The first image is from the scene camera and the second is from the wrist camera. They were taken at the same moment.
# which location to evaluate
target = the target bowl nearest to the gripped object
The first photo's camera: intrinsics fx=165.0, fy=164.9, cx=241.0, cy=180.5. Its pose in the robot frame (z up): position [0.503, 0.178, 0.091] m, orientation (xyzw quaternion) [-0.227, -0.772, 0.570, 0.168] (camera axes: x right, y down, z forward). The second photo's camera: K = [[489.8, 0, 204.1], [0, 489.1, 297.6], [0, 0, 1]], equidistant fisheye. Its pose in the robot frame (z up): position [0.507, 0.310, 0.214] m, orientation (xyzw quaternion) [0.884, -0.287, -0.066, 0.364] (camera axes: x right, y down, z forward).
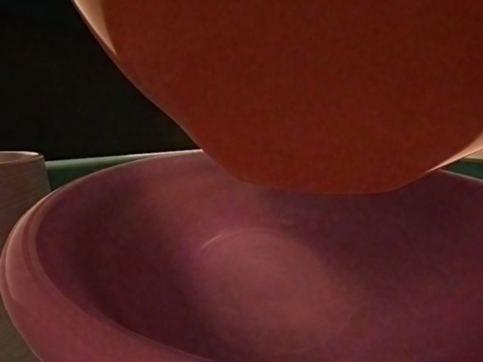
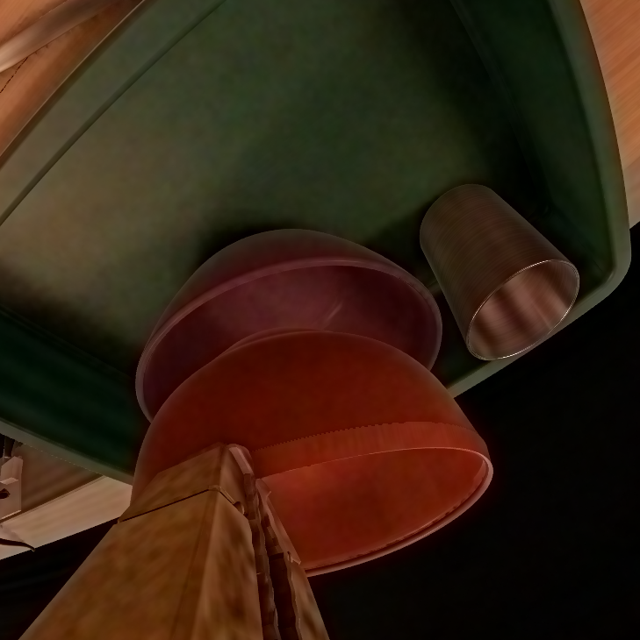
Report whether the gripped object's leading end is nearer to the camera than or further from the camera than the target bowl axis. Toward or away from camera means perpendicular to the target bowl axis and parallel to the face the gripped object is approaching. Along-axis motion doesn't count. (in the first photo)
Nearer
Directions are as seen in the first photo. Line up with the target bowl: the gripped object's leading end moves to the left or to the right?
Left
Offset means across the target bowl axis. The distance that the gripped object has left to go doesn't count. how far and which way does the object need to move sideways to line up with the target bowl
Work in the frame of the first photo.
13.6 mm left
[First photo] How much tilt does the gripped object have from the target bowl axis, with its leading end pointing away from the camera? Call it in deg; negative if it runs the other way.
-1
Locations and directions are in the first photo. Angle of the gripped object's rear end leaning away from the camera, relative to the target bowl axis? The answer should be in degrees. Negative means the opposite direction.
1
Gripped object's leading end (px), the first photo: (299, 167)
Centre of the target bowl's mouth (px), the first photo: (268, 165)
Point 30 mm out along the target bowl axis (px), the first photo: (272, 99)
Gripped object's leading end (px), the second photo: (279, 371)
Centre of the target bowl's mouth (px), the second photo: (295, 383)
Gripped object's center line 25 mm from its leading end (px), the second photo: (289, 416)
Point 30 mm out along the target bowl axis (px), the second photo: (309, 434)
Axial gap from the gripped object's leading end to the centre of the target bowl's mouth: 0.22 cm
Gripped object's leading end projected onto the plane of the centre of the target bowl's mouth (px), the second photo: (278, 367)
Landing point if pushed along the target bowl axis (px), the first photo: (298, 172)
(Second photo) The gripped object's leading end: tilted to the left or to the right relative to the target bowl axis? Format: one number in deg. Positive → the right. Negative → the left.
0
